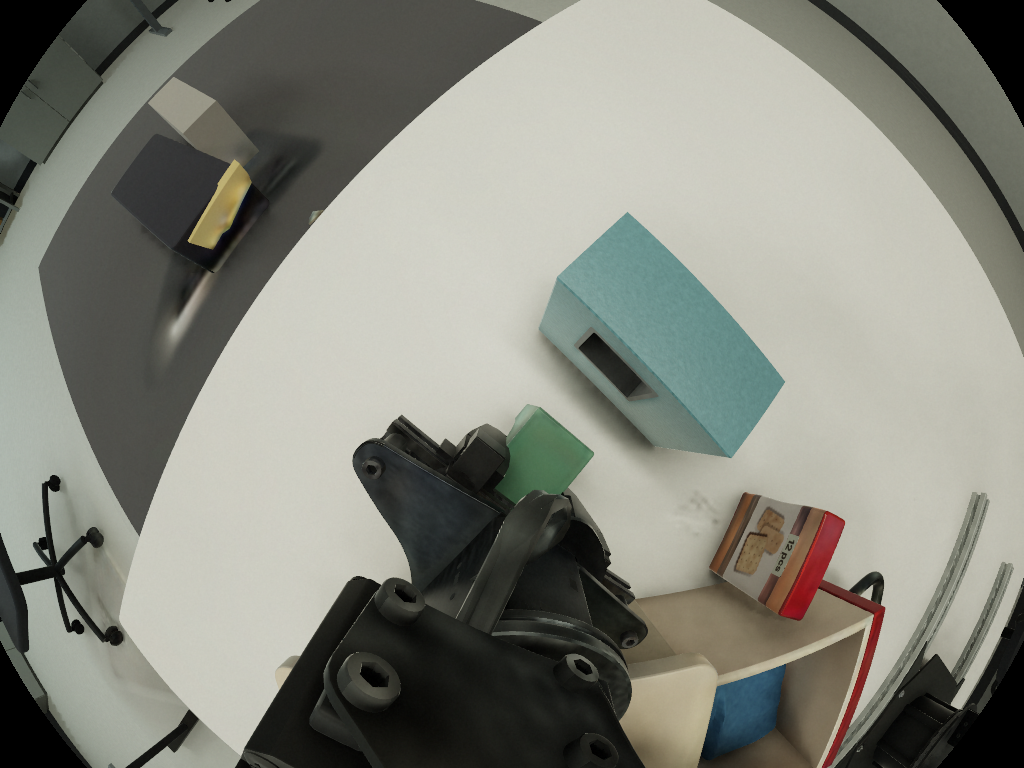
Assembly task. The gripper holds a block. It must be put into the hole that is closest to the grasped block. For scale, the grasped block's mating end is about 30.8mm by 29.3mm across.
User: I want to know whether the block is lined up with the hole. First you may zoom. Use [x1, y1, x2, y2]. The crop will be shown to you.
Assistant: [440, 290, 730, 580]
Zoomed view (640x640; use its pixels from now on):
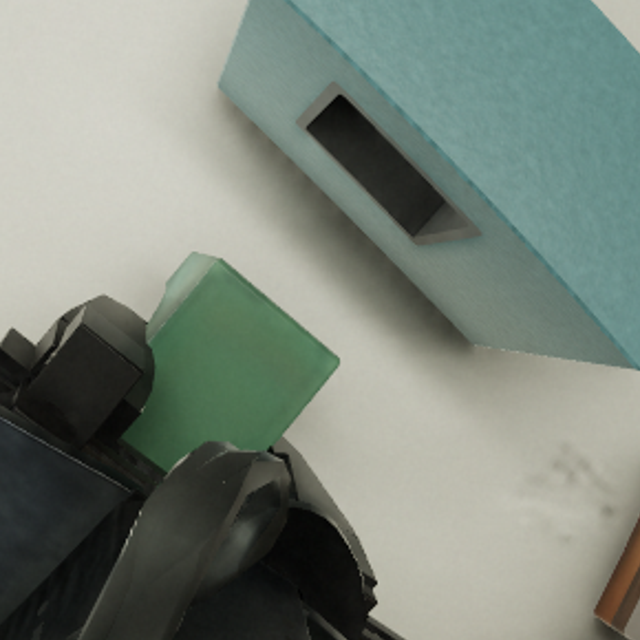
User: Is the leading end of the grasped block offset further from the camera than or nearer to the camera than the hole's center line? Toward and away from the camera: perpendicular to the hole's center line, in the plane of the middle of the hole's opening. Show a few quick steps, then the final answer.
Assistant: Leading end at (263, 301), hole at (380, 172)
Gap along the axis ≈ 32.5 mm
Pushed straight in, it lands at (379, 179)
Its miss has a component of 5.6 px further from the camera
Scale that way ≈ 1.46 px/mm
Offset = 5.6 / 1.46 = 3.8 mm
Answer: Further
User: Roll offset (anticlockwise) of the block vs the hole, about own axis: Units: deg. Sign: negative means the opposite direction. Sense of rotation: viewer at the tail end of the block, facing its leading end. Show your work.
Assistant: Across its leading end, its midline runs from (204, 251) to (320, 349)
Matched to the hole, that would run from (203, 251) to (322, 350)
So it's rolled about 7° clockwise
Answer: -7
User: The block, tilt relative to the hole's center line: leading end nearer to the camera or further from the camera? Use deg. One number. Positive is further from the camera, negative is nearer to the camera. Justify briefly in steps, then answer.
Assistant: If it were straight, the block would be seen about 85° from end-on
It's seen about 86° from end-on
Its tail end leans 86 - 85 = 1° further from the camera, so its leading end points nearer to the camera
Answer: -1
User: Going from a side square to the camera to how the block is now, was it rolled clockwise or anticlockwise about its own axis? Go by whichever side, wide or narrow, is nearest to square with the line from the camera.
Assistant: Clockwise
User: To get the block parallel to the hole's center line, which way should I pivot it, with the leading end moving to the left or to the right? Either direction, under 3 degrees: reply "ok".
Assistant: Right
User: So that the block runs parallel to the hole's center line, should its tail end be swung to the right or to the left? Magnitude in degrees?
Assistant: 5 degrees left
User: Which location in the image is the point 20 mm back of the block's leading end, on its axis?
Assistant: (195, 384)
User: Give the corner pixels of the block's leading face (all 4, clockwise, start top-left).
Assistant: (192, 249), (219, 255), (345, 361), (298, 338)
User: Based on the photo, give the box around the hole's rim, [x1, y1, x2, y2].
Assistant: [304, 92, 471, 237]
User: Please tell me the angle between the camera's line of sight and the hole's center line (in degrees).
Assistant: 74
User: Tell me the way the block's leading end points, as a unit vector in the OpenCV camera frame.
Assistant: [0.64, -0.77, 0.08]
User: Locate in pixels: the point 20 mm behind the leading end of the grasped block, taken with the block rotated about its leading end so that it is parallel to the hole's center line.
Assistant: (188, 377)
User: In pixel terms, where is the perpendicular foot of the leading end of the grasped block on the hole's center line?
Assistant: (261, 297)
